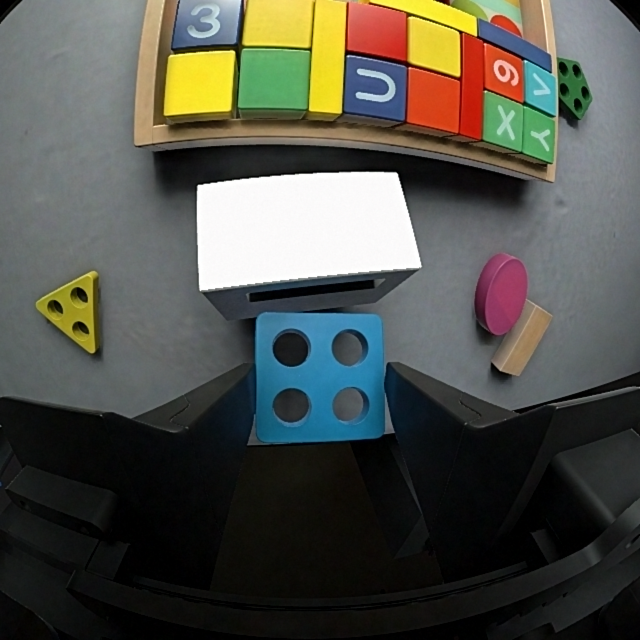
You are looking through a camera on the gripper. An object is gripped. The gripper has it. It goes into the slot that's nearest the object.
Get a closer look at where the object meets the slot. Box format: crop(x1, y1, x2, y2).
crop(230, 160, 520, 450)
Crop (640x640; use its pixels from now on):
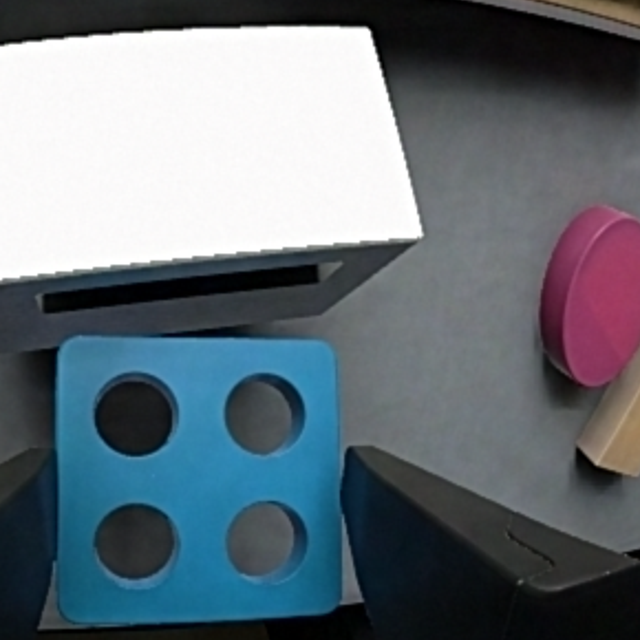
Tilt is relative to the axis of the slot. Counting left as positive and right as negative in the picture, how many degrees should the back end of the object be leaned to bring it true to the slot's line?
-7.7°
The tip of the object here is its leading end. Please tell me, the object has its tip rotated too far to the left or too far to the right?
Too far to the right.
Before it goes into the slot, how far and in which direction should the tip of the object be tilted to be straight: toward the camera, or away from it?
1.6° toward the camera
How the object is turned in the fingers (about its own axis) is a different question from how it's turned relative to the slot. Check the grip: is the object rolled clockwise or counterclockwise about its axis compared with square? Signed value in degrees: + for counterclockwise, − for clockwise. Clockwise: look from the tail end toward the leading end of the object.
-6.4
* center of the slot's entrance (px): (190, 287)
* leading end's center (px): (197, 342)
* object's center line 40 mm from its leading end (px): (199, 592)
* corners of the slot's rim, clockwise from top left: (34, 294), (345, 261), (321, 283), (42, 314)
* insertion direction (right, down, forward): [-0.14, -0.98, 0.15]
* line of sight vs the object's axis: 79.0°
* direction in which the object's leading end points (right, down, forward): [-0.01, -0.98, 0.18]
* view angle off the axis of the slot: 76.1°
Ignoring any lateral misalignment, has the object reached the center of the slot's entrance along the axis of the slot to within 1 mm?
no
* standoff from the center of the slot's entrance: 9.1 mm
